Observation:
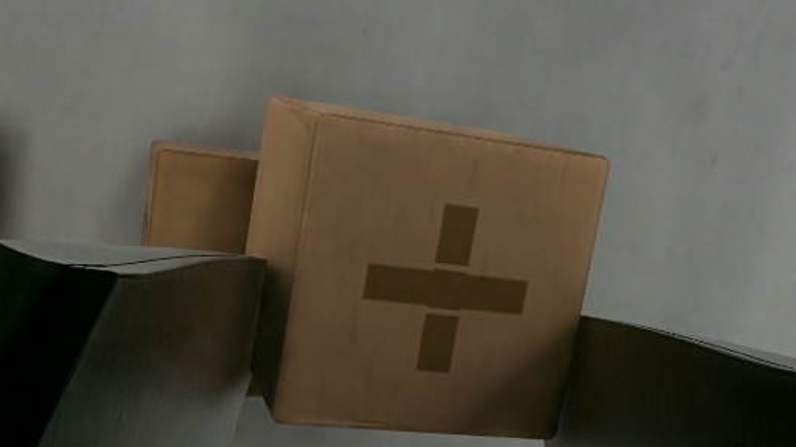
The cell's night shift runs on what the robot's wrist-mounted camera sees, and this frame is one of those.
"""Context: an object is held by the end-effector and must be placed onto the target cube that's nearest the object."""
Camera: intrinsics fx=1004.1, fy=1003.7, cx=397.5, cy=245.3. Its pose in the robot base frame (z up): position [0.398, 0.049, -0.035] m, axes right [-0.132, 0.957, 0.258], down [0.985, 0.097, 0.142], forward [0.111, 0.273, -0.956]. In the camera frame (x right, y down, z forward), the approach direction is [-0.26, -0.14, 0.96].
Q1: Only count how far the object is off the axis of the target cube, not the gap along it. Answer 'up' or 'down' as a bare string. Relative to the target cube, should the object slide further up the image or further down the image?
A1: down
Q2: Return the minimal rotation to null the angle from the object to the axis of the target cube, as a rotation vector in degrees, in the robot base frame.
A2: [2, -3, 0]
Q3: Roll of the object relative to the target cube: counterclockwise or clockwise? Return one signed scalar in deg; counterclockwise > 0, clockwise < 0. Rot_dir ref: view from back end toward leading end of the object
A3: -1
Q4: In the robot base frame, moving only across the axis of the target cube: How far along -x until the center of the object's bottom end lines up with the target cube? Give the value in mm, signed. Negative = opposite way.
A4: -8
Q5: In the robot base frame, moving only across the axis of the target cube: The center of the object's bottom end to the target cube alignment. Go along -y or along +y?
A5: -y
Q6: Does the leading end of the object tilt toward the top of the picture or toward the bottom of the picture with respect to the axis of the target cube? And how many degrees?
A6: 3° up
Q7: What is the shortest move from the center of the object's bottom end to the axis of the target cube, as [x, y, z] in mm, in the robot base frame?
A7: [7.9, -11.3, 0.0]
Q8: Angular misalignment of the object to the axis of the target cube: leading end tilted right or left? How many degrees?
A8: 1° left
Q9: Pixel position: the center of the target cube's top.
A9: (267, 282)
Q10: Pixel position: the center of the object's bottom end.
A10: (368, 232)
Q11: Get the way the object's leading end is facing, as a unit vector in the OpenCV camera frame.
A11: [-0.28, -0.19, 0.94]
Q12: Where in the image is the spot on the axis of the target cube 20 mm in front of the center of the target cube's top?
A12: (292, 316)
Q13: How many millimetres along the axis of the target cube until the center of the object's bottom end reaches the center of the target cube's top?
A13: Unclear when looking along the axis: probably 0 to 12 mm. A look from the side would help.
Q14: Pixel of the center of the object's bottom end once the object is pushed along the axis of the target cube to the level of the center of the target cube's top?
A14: (363, 229)
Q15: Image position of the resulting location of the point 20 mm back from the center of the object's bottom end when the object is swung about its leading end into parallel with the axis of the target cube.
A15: (412, 256)
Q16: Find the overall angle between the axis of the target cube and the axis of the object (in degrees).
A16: 3
